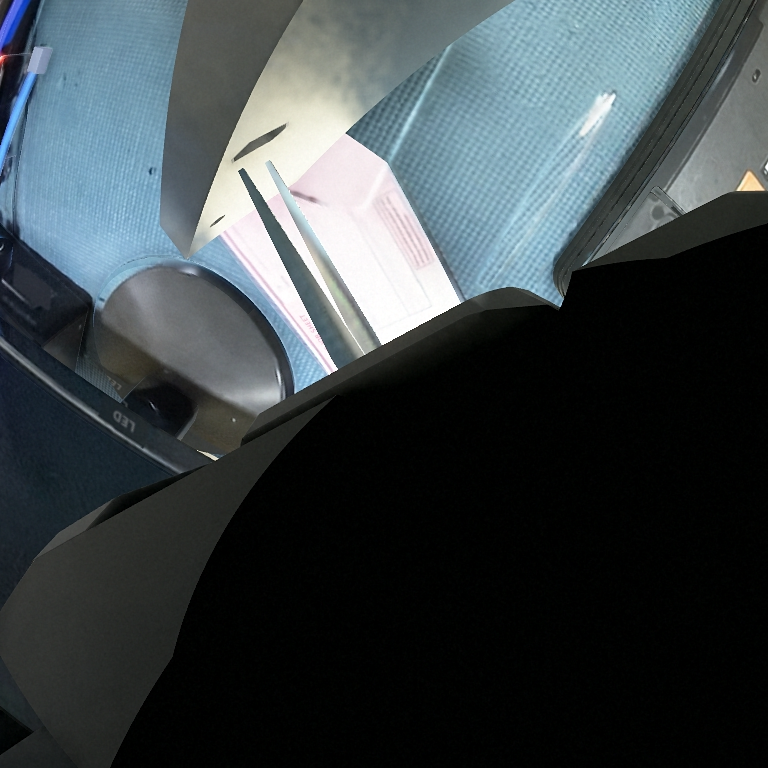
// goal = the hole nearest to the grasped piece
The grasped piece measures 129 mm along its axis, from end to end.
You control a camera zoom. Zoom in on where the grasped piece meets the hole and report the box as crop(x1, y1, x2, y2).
crop(170, 110, 360, 300)
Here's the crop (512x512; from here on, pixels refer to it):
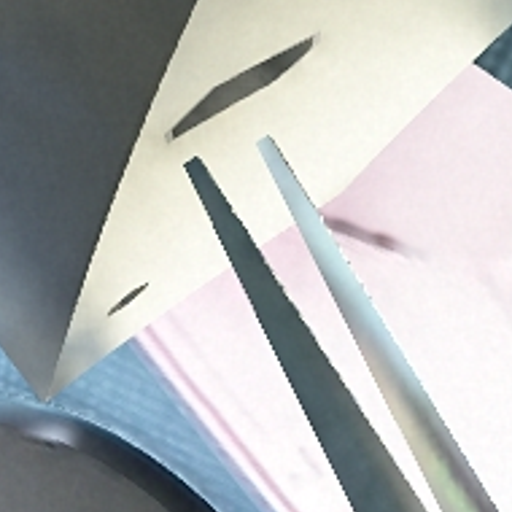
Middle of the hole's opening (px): [243, 85]
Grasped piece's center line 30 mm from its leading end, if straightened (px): [413, 398]

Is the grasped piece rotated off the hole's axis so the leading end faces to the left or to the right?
Right

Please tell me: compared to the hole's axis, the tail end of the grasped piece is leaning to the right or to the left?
Left
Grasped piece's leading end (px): [227, 148]

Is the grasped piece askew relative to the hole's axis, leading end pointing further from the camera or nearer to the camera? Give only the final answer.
Further

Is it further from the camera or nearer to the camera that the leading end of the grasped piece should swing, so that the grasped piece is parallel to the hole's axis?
Nearer
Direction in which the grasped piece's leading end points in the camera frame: [-0.49, -0.85, -0.17]
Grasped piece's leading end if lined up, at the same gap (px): [268, 118]
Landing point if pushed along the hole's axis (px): [201, 115]
